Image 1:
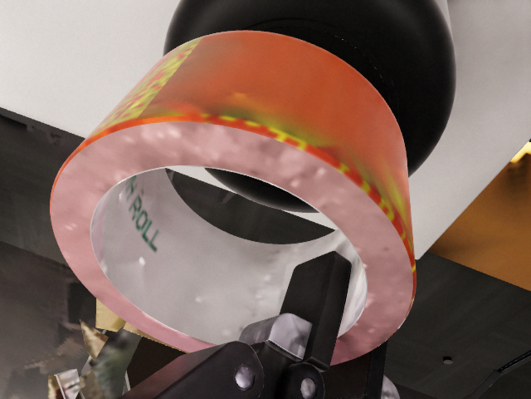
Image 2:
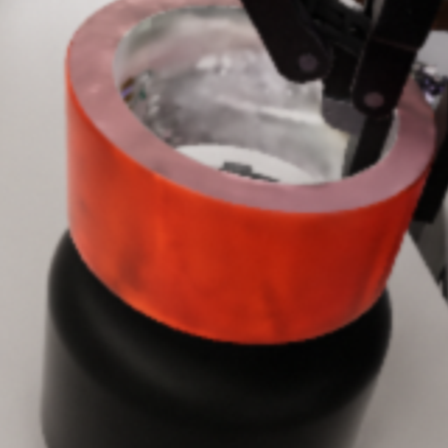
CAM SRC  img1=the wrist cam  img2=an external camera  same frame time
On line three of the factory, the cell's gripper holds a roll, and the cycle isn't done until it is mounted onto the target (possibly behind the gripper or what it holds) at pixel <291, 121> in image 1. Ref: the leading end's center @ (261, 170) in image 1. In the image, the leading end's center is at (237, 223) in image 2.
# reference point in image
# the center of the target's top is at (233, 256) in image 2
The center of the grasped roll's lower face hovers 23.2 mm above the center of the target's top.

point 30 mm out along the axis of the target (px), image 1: (277, 169)
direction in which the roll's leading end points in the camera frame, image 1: [0.20, -0.65, 0.73]
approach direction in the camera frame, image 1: [0.20, -0.66, 0.73]
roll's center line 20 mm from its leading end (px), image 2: (246, 172)
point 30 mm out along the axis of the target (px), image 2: (246, 187)
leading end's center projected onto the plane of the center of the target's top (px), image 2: (227, 276)
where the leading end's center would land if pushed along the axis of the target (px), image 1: (273, 134)
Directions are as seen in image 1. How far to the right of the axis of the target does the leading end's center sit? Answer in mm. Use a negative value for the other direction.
-5.1
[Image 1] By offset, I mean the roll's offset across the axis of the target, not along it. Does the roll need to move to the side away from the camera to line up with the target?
No
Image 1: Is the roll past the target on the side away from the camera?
Yes
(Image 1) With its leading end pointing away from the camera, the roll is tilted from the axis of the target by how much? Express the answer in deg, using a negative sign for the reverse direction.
1
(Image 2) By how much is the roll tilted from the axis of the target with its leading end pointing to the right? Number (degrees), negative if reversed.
0
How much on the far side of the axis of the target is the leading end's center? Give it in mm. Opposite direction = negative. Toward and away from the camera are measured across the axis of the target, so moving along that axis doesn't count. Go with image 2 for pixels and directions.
-9.8
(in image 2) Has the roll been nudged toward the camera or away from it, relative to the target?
Toward it
